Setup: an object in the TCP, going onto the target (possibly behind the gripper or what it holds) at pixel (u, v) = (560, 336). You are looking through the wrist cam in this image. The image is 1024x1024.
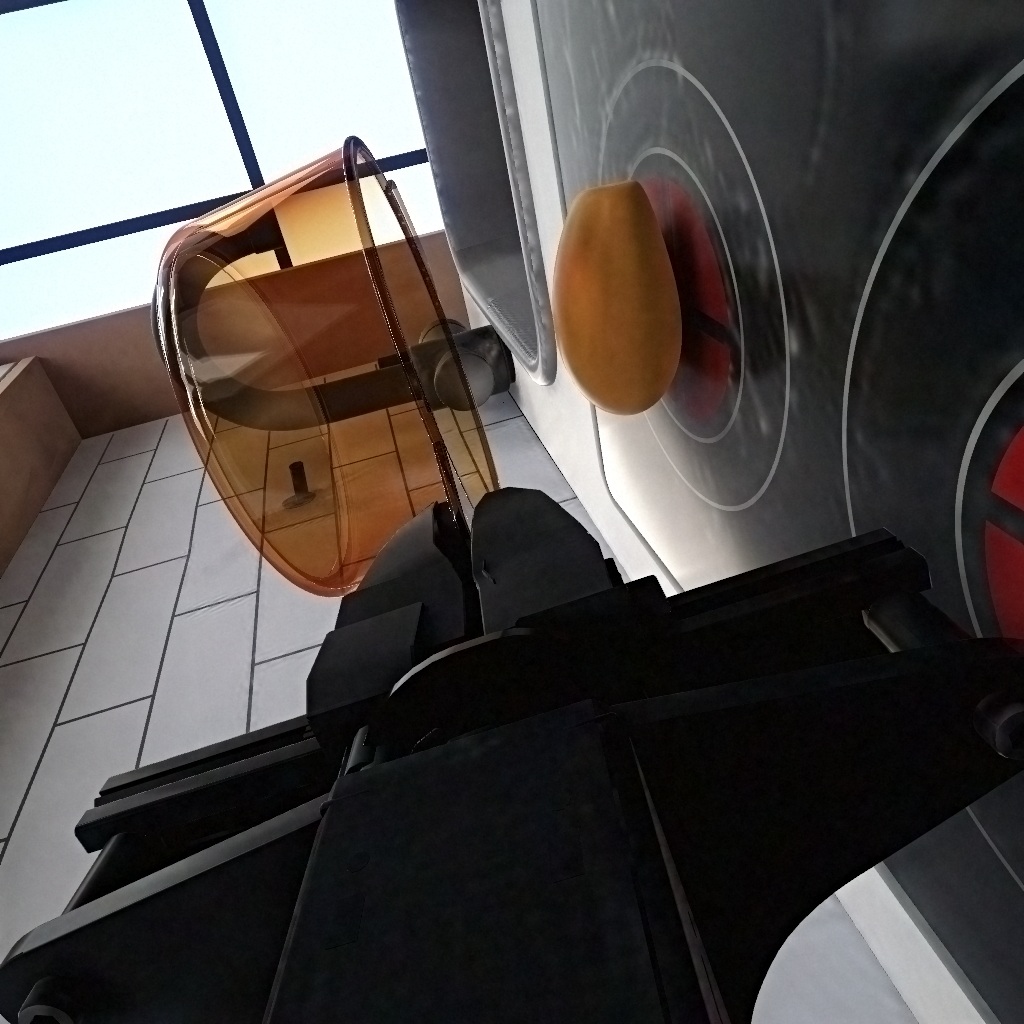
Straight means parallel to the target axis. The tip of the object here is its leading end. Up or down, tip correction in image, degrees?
Down 4°

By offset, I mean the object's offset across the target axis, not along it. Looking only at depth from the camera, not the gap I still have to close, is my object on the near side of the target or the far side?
It's on the near side.

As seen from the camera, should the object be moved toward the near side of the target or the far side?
far

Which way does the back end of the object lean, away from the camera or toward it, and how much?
Away from the camera, 10 degrees.

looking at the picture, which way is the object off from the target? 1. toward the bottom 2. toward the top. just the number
2
